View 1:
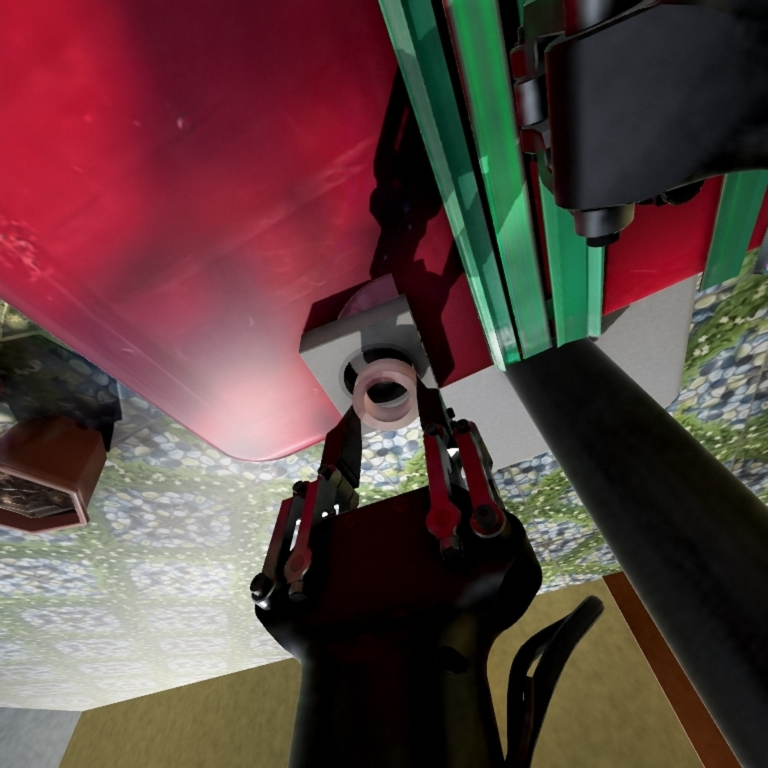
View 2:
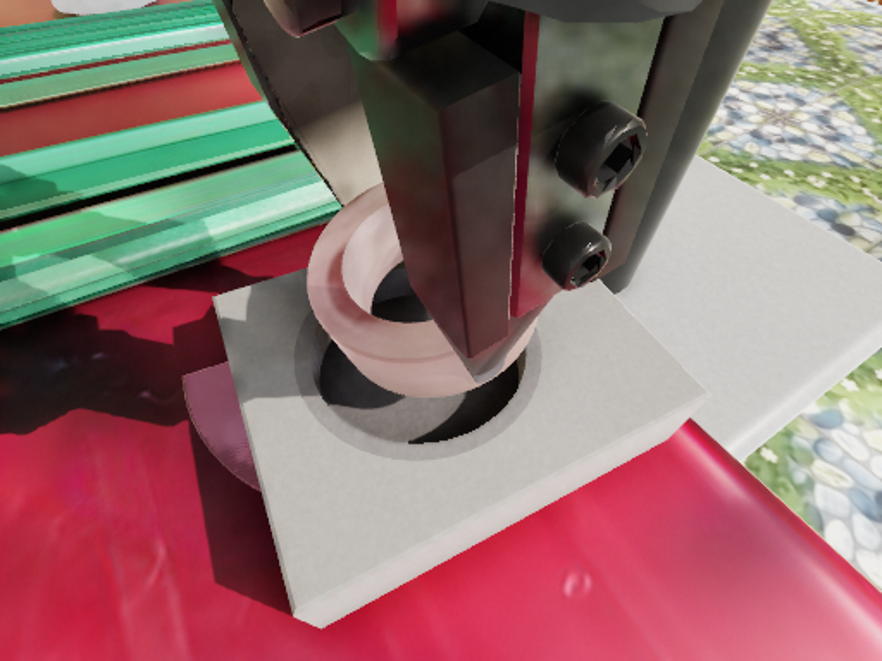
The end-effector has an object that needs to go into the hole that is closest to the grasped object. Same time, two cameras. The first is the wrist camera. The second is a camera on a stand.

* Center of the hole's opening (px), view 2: [418, 342]
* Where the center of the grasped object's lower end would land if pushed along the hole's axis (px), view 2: [436, 323]
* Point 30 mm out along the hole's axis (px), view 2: [415, 231]

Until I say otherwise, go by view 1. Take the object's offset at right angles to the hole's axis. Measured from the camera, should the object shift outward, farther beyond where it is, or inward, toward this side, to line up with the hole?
Inward

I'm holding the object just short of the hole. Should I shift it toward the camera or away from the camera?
I should shift it toward the camera.
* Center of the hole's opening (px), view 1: [379, 377]
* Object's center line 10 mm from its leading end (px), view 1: [387, 396]
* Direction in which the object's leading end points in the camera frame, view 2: [0.17, 0.47, 0.86]
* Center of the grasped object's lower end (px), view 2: [436, 302]

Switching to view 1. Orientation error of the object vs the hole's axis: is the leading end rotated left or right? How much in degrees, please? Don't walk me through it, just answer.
6.1° right
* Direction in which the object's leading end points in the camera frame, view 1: [0.03, -0.48, 0.88]
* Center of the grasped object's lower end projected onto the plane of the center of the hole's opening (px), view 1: [387, 381]
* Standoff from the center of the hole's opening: 6.8 mm
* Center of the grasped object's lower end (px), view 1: [388, 388]
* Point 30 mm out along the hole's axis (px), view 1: [384, 410]

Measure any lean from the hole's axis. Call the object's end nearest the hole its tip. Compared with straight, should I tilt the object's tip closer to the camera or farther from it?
Closer to the camera.

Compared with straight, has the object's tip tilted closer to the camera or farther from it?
Farther from the camera.

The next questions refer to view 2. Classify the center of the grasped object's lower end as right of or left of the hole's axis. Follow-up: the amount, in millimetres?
3.7 mm right

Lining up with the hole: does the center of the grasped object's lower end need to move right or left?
Left
